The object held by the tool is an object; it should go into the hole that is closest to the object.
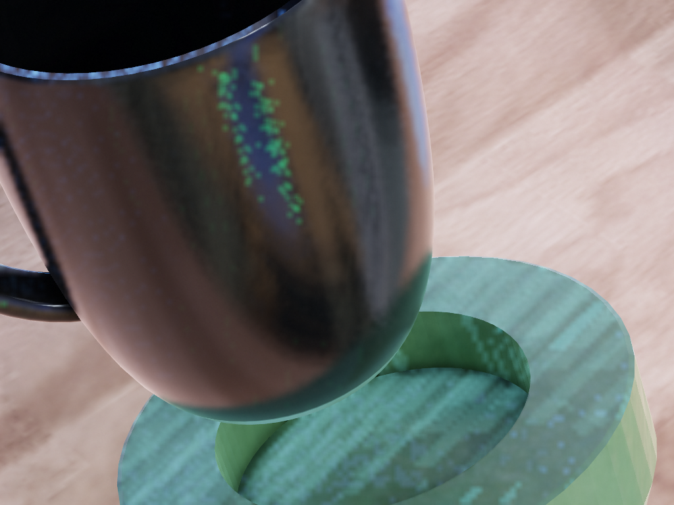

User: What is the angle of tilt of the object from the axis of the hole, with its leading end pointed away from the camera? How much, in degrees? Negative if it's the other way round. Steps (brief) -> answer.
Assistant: If it were straight, the object would be seen about 58° from end-on
It's seen about 48° from end-on
Its back end leans 58 - 48 = 10° closer to the camera, so its leading end points farther from the camera
=> 10
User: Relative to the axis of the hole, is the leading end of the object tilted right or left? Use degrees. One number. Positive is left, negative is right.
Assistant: 1
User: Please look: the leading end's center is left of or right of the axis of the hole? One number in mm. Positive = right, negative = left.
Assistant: -12.4
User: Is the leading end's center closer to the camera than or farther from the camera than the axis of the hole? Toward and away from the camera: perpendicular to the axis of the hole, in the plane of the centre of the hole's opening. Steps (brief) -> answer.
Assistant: Leading end at (280, 325), hole at (371, 408)
Gap along the axis ≈ 38.7 mm
Pushed straight in, it lands at (331, 469)
Its miss has a component of 44.6 px closer to the camera
Scale that way ≈ 2.63 px/mm
Offset = 44.6 / 2.63 = 17.0 mm
=> Closer
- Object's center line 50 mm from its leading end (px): (218, 142)
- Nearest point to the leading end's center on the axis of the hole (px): (322, 265)
